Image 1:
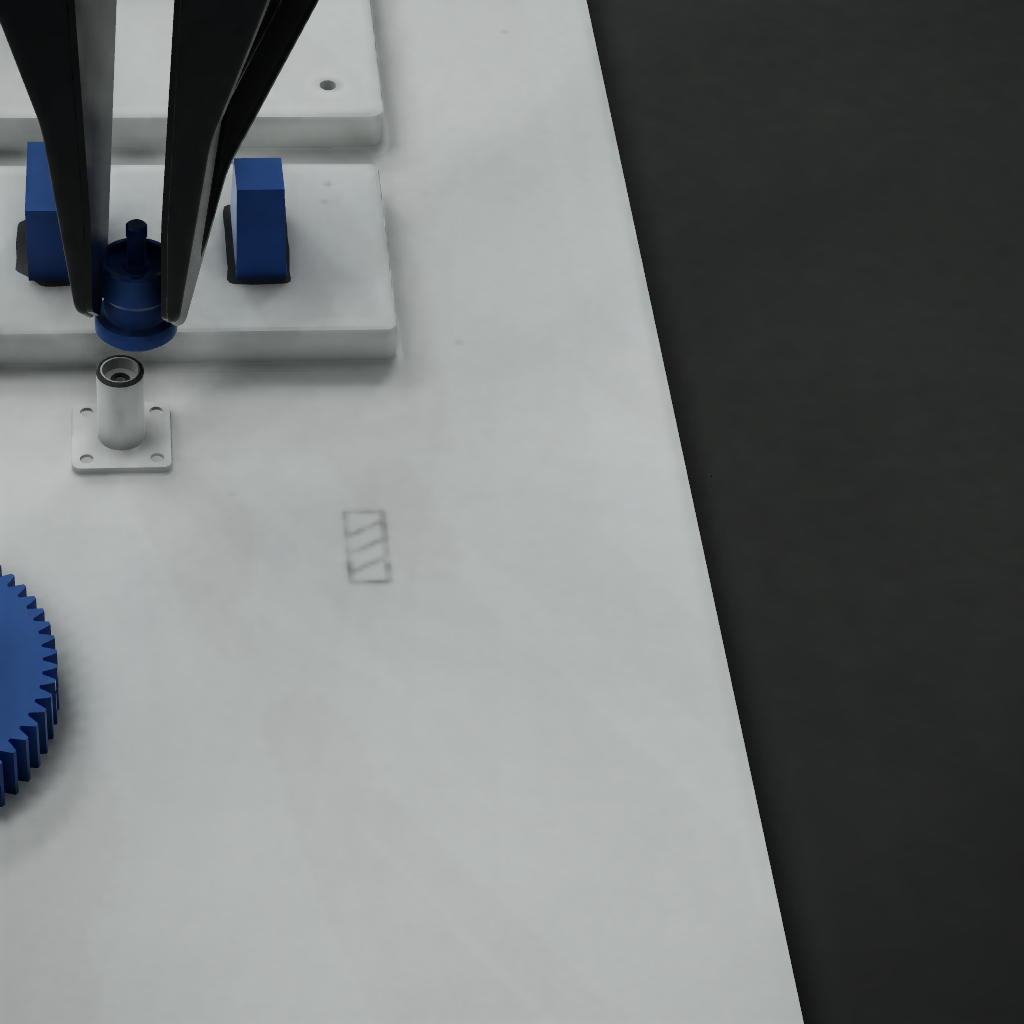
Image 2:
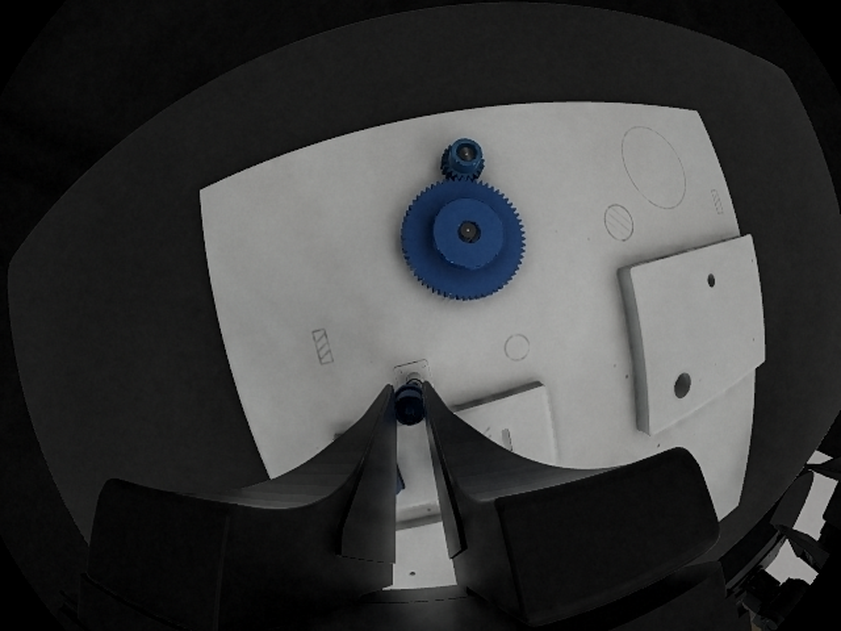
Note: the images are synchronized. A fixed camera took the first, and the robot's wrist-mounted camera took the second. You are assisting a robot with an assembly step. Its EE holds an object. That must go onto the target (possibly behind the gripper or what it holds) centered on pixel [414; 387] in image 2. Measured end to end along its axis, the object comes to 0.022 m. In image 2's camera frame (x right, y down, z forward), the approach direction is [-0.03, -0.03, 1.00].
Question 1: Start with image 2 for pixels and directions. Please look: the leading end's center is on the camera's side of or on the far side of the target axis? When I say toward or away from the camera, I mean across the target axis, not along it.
far side

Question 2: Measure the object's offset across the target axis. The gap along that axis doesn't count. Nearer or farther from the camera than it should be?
farther

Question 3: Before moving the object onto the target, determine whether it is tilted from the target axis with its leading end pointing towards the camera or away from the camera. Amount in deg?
towards, 4°

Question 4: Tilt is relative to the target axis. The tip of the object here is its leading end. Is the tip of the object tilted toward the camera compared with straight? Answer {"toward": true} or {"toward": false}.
{"toward": true}
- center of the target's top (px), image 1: (119, 369)
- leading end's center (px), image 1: (136, 328)
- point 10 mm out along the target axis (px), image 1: (118, 325)
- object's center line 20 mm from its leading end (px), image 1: (136, 234)
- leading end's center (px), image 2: (409, 398)
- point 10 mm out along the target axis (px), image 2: (414, 393)
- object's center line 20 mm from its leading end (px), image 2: (409, 416)
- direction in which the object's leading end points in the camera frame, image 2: [-0.03, -0.09, 1.00]
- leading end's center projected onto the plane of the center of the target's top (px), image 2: (409, 394)
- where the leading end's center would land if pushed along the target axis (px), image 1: (136, 359)
